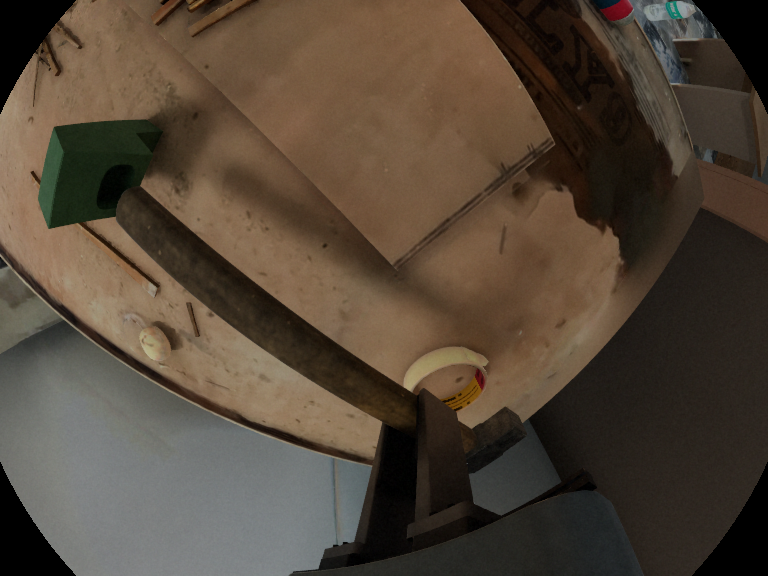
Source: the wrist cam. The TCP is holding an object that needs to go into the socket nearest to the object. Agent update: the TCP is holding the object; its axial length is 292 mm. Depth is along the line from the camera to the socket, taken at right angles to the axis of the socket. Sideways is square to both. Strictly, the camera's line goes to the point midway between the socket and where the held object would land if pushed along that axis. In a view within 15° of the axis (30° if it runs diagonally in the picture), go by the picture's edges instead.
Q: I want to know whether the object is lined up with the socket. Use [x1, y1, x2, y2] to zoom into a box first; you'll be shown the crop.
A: [60, 130, 280, 350]
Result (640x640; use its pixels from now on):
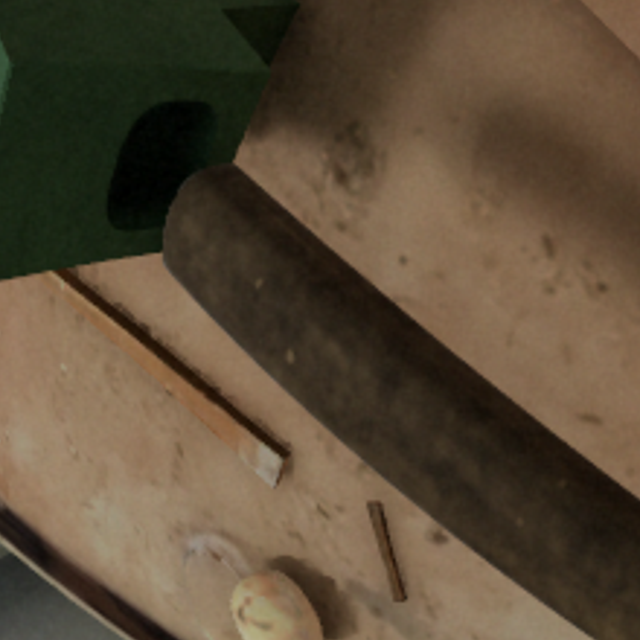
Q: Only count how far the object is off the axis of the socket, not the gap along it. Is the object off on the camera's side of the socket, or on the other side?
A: the other side
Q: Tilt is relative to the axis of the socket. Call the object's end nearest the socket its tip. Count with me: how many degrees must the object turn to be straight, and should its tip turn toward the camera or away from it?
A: 7 degrees, away from the camera.
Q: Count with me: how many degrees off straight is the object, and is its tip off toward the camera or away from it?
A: 7 degrees, toward the camera.
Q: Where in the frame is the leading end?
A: (192, 208)
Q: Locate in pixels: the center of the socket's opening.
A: (161, 167)
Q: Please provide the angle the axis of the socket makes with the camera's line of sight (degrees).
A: 43°
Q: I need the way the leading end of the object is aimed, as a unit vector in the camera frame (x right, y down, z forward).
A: [-0.76, -0.60, -0.26]
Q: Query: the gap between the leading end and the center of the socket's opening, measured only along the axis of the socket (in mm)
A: 12 mm
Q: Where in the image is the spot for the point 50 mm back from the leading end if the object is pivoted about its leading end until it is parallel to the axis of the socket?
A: (315, 371)
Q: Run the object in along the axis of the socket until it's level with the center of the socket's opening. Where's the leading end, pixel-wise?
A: (169, 175)
